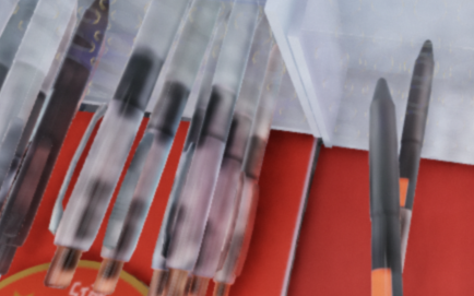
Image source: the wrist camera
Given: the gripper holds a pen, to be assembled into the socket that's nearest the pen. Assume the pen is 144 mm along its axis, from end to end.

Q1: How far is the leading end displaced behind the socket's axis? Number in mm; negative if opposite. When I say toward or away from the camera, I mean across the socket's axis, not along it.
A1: 5
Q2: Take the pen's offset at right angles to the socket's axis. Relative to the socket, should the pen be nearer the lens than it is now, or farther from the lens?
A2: Nearer
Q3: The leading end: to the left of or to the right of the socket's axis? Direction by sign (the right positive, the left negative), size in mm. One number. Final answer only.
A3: 3
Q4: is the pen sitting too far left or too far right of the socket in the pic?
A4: too far right
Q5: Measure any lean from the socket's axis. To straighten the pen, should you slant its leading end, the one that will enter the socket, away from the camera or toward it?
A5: toward
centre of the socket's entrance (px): (375, 63)
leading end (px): (381, 79)
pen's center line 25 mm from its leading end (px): (383, 134)
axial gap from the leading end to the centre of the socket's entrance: 2 mm
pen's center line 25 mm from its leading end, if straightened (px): (371, 135)
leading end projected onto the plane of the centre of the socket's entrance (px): (382, 74)
